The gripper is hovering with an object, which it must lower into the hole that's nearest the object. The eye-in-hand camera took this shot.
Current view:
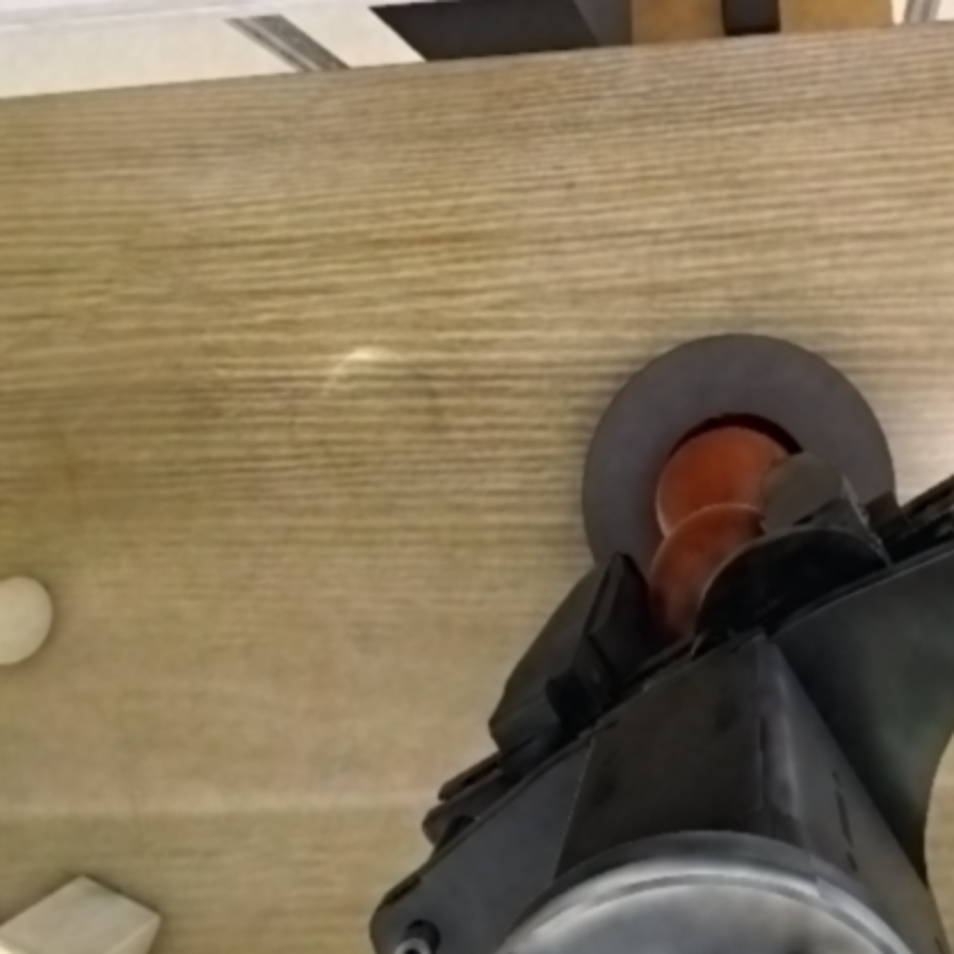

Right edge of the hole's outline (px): (814, 491)
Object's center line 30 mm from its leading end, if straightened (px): (718, 512)
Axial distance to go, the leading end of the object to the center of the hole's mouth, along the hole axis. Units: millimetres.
Can't tell exactly when looking along the axis: probably 0 to 21 mm. A look from the side would help.
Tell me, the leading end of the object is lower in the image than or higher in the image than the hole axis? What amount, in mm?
Lower, 2 mm
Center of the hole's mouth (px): (736, 491)
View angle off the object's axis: 17.2 degrees
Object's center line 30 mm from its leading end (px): (730, 540)
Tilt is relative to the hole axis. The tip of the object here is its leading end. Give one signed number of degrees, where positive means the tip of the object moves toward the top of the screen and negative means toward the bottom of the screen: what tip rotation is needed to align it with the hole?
-11.8
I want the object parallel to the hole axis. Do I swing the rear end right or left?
Left
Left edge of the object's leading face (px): (657, 501)
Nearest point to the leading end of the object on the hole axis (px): (734, 493)
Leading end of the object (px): (731, 500)
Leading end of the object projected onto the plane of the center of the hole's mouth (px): (733, 498)
